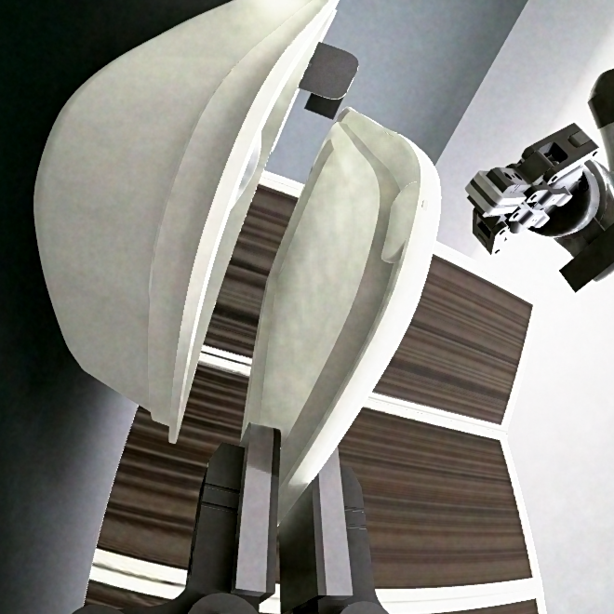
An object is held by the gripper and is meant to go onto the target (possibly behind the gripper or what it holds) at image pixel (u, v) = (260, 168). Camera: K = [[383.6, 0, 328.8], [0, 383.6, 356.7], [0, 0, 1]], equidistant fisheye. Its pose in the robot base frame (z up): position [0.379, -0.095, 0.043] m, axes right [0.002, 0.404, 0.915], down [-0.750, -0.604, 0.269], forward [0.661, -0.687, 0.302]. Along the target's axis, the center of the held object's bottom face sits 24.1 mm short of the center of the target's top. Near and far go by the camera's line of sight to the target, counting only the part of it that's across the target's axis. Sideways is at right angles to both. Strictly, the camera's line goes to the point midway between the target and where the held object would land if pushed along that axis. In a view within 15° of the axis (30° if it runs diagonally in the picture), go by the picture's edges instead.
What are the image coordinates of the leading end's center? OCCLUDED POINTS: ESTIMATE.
(293, 256)
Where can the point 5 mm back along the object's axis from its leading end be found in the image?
(305, 260)
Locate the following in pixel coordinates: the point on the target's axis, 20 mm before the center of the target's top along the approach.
(311, 186)
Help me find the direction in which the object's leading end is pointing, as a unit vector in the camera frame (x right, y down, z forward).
[-0.92, -0.27, -0.29]
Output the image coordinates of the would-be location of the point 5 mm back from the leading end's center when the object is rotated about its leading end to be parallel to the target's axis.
(305, 260)
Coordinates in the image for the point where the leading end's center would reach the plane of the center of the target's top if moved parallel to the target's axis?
(235, 237)
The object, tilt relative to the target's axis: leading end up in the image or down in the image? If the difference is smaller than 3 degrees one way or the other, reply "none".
none
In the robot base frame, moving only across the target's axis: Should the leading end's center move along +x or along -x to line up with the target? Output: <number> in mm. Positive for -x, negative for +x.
-7.4
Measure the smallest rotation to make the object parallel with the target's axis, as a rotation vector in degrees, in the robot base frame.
[1, 1, 0]
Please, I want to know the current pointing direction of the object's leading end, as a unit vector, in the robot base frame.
[0.01, -0.01, -1.00]
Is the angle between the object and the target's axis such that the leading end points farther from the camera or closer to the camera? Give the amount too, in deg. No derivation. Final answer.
farther, 1 degree
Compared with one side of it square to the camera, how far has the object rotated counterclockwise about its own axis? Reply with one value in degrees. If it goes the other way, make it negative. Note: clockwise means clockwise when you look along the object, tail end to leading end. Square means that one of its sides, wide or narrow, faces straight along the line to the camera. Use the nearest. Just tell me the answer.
24
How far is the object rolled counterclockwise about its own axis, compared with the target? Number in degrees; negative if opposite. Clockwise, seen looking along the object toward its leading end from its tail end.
-21
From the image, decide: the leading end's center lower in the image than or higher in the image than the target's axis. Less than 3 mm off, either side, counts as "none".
lower
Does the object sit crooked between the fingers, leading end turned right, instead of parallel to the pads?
no
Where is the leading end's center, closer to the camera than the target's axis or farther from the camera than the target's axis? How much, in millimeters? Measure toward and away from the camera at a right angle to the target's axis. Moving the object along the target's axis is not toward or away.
Unclear from this view: probably between 2.0 mm closer and 15.0 mm farther. I'd look again from closer, or from another side.
